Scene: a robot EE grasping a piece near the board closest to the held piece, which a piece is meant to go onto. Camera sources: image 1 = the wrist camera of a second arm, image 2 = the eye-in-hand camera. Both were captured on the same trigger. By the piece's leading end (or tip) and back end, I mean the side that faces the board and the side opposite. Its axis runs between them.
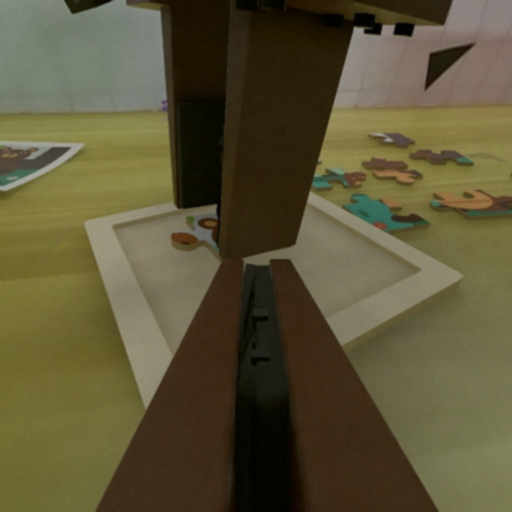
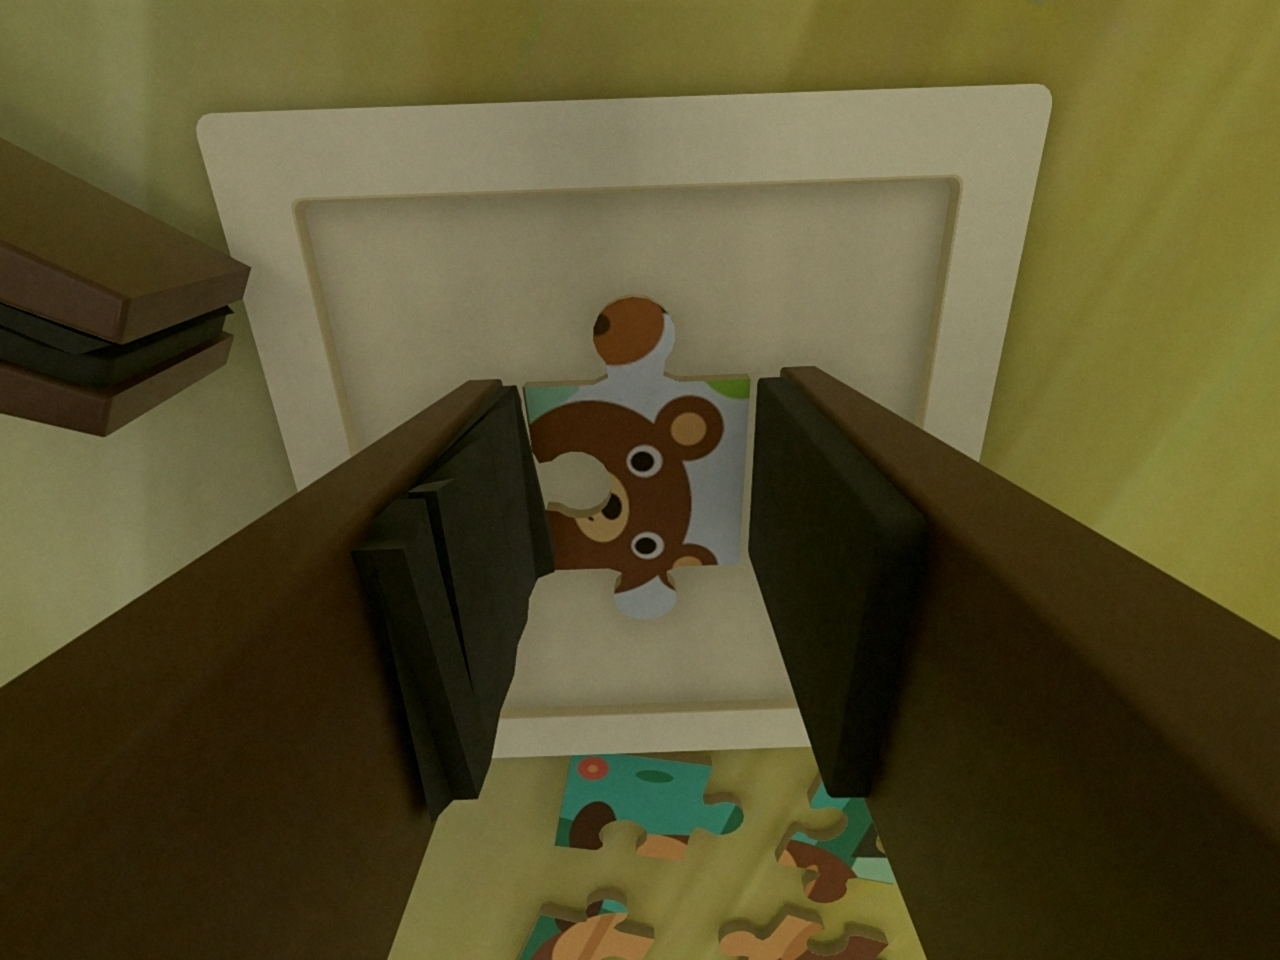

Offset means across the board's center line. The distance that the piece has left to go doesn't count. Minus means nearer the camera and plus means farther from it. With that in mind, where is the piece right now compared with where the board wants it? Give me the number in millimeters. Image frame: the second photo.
-6 mm
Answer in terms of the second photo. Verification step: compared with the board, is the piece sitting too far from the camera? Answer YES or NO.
NO
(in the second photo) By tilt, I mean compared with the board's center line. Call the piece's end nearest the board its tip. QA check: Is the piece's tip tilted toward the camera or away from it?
The tip is tilted 7.3° toward the camera.
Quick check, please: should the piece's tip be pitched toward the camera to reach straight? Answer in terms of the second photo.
No
